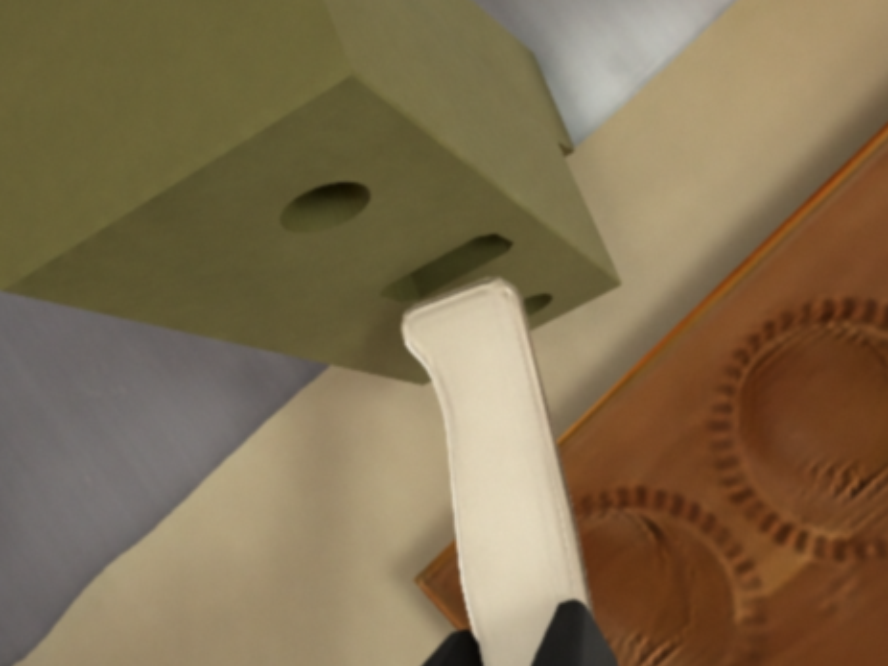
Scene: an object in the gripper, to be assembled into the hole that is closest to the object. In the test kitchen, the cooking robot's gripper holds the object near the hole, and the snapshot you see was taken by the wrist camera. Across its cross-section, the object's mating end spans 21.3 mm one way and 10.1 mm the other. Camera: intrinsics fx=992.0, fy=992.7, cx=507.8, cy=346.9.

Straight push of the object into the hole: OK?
Not yet. Swing the object's back end 10° right and 6° away from the camera, pivoting on its leading end. Then guide it straight in.
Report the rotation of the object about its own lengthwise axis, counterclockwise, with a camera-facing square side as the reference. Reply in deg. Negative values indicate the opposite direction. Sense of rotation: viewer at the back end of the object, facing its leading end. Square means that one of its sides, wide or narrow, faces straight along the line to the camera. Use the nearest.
+21
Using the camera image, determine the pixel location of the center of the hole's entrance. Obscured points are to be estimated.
[446, 269]
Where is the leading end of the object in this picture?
[459, 295]
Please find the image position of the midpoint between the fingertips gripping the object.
[532, 643]
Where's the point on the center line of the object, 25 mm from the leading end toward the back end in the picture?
[485, 429]
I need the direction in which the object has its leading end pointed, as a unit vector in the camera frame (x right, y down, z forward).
[-0.20, -0.91, 0.36]
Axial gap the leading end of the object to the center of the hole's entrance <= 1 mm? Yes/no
No
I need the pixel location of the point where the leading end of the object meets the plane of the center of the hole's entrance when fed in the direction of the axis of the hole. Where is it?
[447, 268]
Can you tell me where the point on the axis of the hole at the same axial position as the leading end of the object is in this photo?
[457, 296]
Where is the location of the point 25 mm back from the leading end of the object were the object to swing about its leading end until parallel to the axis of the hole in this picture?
[511, 425]
